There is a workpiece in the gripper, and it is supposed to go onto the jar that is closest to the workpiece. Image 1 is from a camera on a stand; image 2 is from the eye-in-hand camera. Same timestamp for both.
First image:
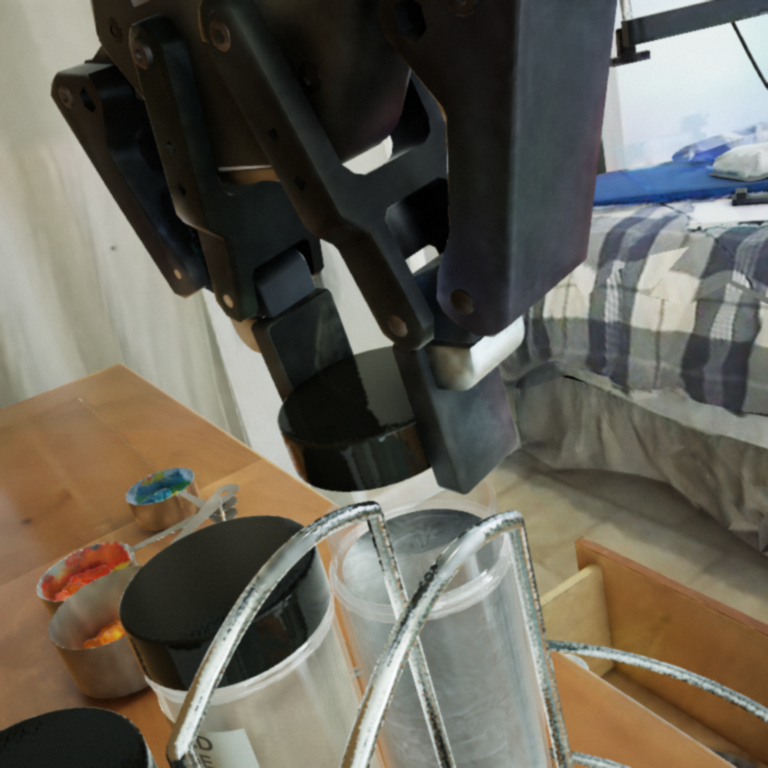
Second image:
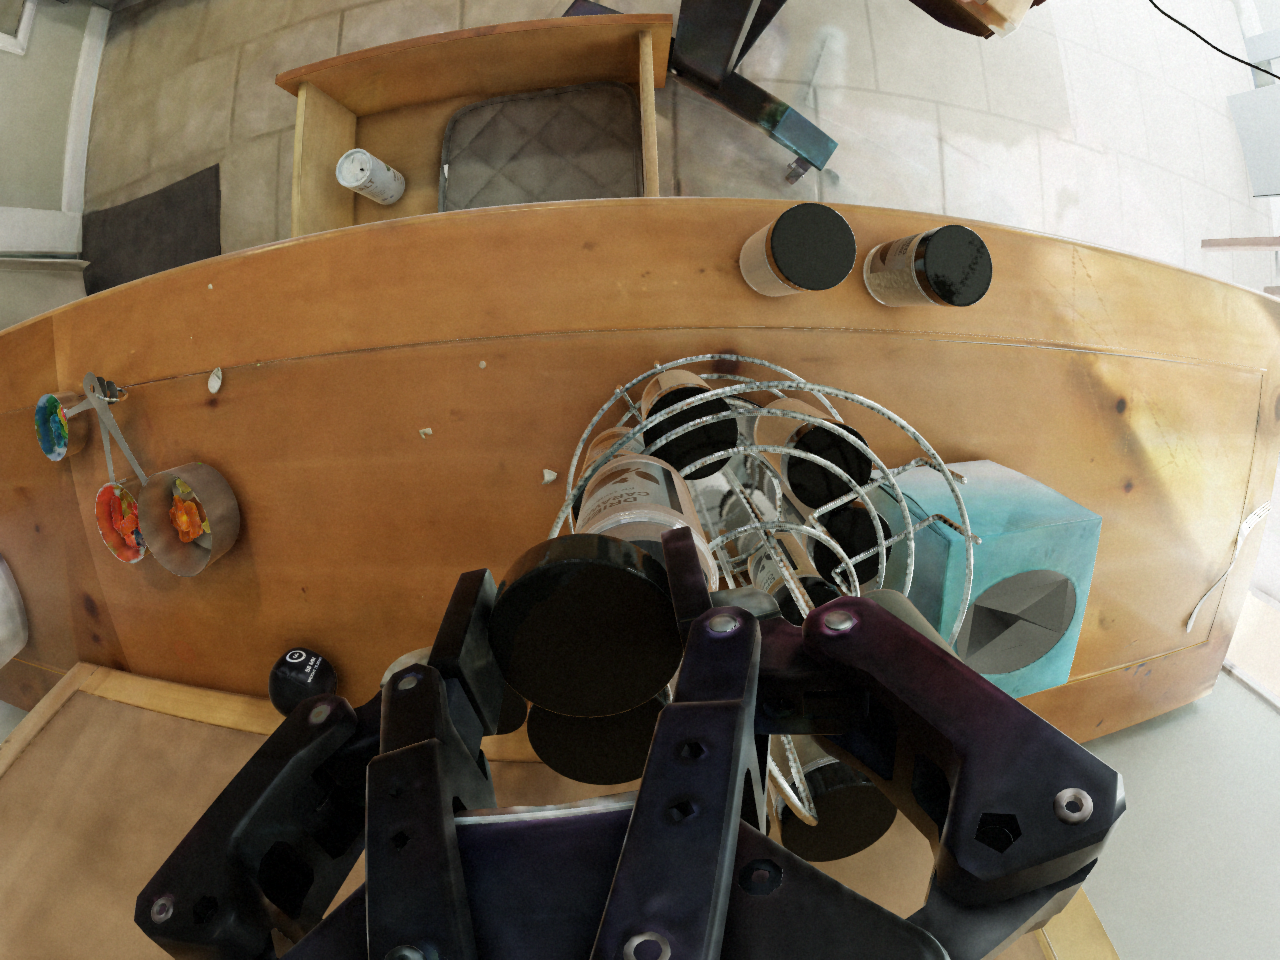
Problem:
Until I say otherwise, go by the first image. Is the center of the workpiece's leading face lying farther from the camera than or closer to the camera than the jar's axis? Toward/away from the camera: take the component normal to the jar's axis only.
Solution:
farther

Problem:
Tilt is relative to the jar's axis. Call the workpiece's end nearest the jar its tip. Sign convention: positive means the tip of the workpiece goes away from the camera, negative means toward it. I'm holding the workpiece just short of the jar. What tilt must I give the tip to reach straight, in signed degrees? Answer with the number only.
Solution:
-5

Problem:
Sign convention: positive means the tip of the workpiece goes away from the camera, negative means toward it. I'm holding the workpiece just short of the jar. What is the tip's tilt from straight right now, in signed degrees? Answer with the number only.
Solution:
5
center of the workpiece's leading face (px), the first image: [381, 434]
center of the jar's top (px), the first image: [408, 506]
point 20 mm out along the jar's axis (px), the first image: [389, 429]
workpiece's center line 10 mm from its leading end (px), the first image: [369, 399]
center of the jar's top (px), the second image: [642, 607]
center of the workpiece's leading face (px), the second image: [587, 615]
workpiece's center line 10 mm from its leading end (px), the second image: [586, 640]
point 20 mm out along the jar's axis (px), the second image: [643, 647]
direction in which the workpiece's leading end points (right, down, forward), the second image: [-0.06, -0.36, 0.93]
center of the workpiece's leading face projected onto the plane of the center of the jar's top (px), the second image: [590, 592]
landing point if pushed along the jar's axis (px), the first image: [393, 479]

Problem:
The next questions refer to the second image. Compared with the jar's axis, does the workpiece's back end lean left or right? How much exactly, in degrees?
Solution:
right, 3°

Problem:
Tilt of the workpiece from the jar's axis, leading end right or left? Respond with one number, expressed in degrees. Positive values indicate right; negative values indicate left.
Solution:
-3
